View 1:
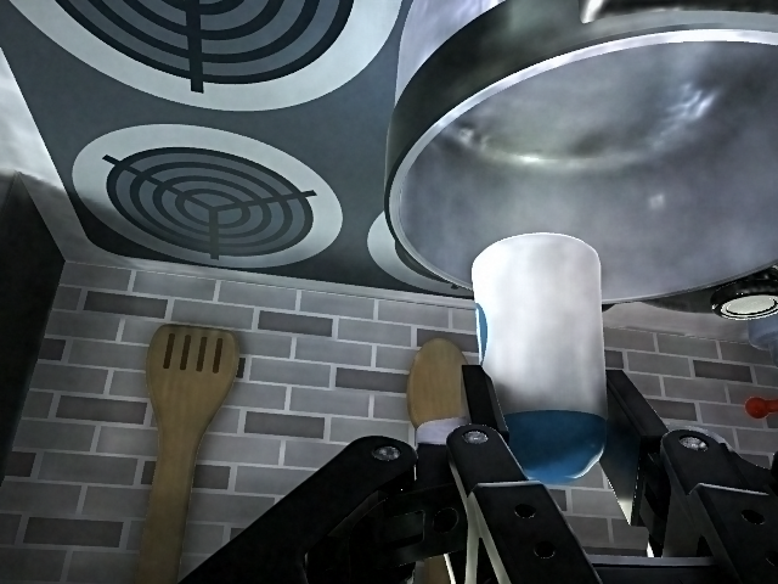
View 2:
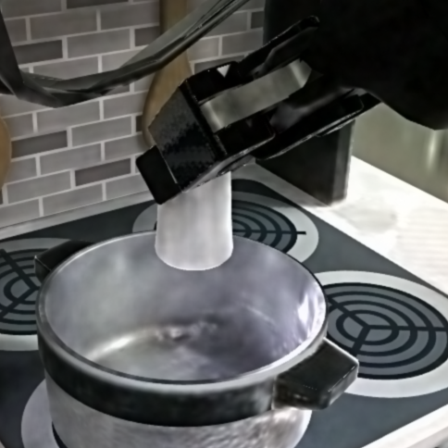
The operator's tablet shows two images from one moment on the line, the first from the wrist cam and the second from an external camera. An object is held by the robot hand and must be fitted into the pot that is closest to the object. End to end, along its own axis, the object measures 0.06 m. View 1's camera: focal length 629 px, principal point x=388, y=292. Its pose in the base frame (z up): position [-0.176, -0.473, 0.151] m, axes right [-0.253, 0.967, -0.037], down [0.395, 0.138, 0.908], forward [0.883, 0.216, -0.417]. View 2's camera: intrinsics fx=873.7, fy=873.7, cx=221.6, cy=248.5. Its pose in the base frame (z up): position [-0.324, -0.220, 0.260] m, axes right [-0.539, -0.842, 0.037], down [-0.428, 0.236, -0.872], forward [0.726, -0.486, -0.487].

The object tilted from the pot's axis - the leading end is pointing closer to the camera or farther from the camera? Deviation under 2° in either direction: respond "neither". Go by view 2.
neither
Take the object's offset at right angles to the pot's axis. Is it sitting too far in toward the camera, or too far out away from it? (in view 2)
Too far out away from it
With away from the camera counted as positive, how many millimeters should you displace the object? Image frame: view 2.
-23.6 mm
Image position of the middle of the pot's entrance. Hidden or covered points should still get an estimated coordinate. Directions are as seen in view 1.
x=618, y=213
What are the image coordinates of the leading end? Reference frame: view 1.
x=533, y=259
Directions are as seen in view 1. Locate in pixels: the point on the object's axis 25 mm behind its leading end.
x=540, y=344
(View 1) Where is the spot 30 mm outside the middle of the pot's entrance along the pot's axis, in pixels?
x=633, y=319
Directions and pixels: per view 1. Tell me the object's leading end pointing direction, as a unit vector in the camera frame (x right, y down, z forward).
[0.03, -0.91, 0.41]
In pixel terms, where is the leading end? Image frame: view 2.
x=193, y=253
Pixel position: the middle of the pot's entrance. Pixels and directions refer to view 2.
x=183, y=295
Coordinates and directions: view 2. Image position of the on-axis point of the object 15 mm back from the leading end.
x=194, y=223
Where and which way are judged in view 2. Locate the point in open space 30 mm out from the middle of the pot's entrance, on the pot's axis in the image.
x=184, y=233
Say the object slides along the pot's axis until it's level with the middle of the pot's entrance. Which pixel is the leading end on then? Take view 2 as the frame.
x=193, y=267
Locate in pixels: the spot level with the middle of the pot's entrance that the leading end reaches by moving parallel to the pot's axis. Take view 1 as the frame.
x=532, y=236
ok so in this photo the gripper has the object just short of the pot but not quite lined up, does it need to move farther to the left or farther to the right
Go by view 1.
farther to the right
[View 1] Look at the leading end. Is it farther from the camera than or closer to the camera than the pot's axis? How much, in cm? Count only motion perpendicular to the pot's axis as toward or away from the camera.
0.67 cm farther
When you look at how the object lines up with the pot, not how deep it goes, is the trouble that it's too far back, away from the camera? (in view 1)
Yes
